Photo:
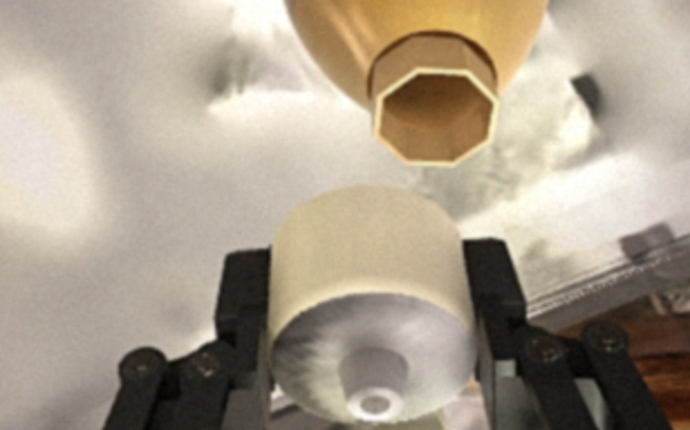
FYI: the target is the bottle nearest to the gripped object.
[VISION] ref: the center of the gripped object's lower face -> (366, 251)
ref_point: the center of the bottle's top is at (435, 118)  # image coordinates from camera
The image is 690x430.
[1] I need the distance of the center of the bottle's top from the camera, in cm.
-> 21.5 cm
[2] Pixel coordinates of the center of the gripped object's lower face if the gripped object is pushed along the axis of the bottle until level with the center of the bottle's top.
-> (358, 106)
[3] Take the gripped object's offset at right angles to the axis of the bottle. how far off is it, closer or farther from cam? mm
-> closer, 6 mm
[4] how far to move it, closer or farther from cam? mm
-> farther, 6 mm
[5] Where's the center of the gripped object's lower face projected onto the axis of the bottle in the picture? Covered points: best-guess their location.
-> (461, 265)
